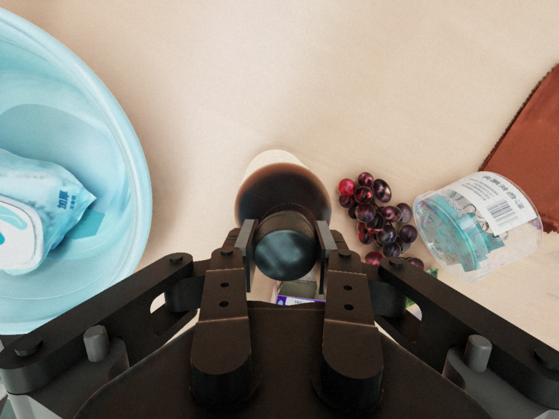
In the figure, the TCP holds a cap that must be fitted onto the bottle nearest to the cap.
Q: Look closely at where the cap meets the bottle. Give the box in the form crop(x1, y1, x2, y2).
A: crop(250, 180, 380, 310)
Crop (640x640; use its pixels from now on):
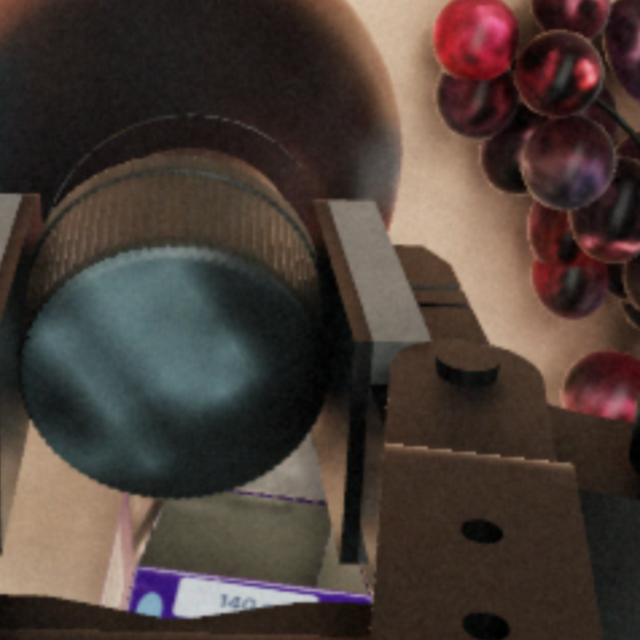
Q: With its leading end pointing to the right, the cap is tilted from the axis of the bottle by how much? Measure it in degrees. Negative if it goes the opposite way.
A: 7
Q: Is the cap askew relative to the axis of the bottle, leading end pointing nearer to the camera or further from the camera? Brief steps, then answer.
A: If it were straight, the cap would be seen about 23° from end-on
It's seen about 31° from end-on
Its back end leans 31 - 23 = 8° further from the camera, so its leading end points nearer to the camera
Answer: nearer
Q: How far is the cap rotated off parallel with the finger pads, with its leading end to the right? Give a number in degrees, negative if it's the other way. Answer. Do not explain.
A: 0
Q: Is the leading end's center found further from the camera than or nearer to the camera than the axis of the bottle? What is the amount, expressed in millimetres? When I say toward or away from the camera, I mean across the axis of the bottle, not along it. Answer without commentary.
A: nearer, 0.5 mm
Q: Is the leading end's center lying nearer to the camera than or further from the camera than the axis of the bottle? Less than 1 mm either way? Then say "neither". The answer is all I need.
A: neither
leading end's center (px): (173, 285)
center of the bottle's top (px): (187, 254)
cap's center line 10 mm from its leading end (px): (173, 337)
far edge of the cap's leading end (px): (203, 402)
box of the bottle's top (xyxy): [44, 117, 328, 383]
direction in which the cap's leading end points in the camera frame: [0.02, -0.43, 0.90]
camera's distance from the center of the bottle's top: 16.2 cm
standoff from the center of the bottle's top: 9.1 mm
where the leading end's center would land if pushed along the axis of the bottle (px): (167, 254)
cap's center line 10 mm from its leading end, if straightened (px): (182, 323)
